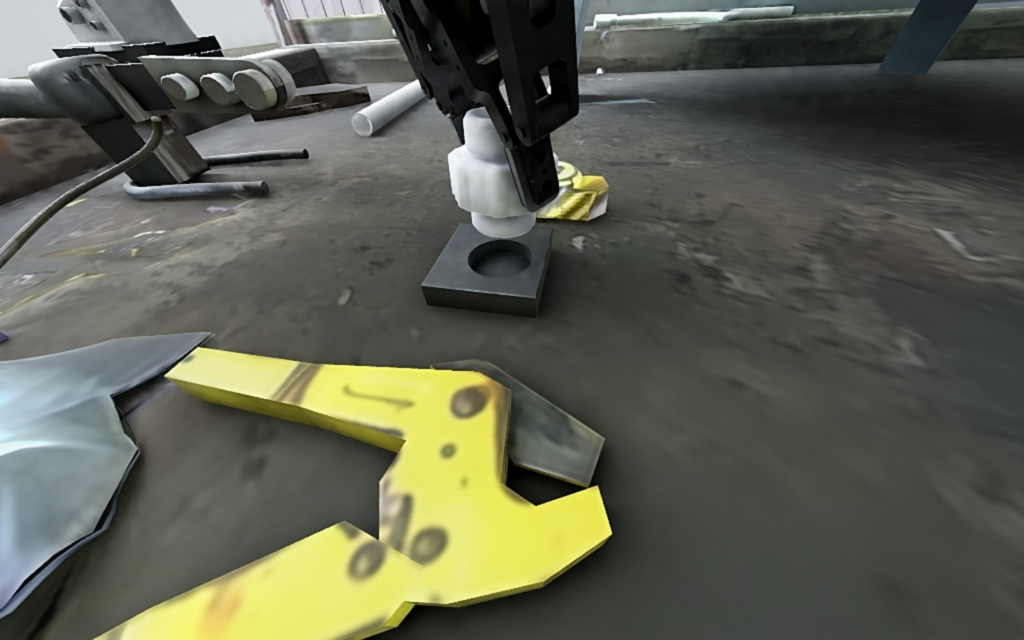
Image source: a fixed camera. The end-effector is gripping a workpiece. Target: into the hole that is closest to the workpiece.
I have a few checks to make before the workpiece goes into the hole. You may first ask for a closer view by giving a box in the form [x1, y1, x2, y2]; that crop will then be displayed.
[380, 90, 580, 290]
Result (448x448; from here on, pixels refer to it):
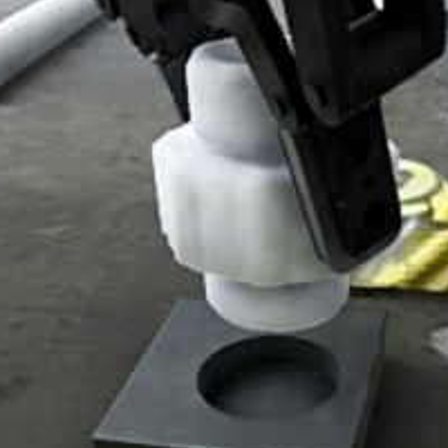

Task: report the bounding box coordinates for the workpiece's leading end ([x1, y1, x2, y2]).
[210, 271, 344, 333]

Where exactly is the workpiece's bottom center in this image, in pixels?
(277, 300)

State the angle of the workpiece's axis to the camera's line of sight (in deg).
64 deg

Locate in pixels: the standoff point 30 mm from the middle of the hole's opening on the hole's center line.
(261, 284)

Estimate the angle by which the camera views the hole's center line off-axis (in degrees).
56 deg

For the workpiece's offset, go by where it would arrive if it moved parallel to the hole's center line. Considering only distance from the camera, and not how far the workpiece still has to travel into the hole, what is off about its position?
It is too far from the camera

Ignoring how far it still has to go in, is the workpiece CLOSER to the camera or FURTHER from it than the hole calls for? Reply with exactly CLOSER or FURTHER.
FURTHER

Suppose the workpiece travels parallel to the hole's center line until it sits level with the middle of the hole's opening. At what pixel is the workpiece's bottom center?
(280, 348)

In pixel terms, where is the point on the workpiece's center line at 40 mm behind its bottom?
(275, 160)

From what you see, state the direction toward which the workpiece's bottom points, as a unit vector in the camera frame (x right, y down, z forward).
[0.00, 0.73, 0.68]

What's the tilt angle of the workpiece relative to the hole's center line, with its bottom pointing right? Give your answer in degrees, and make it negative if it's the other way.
-3

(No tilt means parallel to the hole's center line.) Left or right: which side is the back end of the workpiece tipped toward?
Right

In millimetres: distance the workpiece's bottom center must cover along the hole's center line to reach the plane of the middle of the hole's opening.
17 mm

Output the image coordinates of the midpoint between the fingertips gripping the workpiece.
(292, 202)

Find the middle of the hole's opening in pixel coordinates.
(268, 374)

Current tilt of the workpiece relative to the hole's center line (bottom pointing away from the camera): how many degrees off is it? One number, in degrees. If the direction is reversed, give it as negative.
-2

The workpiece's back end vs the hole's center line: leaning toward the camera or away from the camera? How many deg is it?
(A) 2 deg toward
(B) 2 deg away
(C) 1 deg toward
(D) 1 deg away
B
